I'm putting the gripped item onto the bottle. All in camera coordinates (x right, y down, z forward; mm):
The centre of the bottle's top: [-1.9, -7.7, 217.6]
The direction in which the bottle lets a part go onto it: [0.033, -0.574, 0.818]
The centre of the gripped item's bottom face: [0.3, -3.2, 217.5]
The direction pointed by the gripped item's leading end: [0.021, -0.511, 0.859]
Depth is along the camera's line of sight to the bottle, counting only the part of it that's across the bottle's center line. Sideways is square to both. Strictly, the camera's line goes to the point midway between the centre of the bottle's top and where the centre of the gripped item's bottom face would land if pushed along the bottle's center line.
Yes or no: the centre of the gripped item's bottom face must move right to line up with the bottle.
No
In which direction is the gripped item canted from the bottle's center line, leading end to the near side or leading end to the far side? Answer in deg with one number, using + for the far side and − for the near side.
+4.4
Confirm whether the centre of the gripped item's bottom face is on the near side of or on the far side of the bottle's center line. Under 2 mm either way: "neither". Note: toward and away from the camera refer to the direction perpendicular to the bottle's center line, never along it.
Far side
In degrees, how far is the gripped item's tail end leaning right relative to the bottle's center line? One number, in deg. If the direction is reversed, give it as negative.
+0.5
